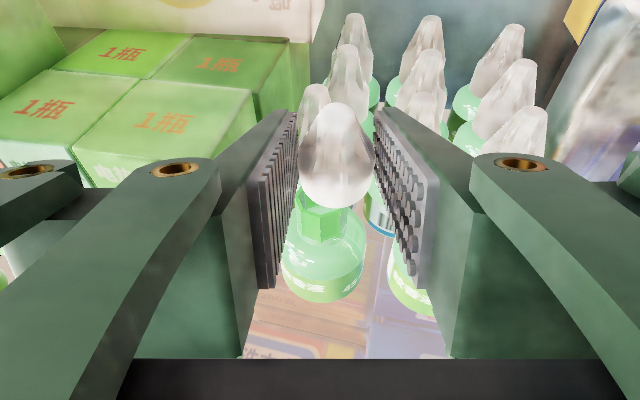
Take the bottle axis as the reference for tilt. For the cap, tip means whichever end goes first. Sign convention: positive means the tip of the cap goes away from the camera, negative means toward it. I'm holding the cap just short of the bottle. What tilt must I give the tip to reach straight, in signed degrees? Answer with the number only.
-23

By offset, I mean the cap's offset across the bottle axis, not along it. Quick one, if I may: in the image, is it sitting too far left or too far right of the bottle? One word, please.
right

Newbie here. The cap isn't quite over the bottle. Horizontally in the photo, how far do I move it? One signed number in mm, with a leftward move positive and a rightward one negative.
+5 mm

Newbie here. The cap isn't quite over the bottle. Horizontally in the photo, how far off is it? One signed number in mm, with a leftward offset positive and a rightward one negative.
-5 mm
